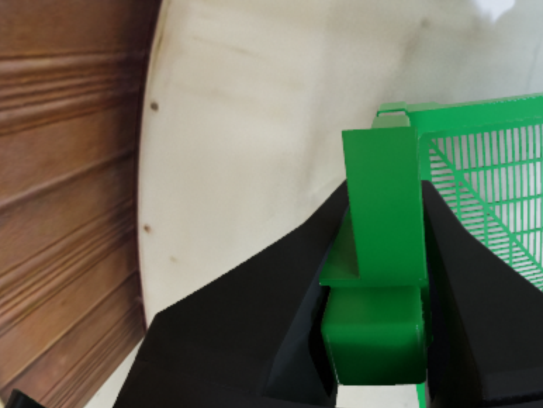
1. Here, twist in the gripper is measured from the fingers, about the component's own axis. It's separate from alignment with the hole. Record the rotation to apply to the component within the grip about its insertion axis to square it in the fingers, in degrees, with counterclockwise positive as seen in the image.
-6°
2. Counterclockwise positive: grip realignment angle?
-6°
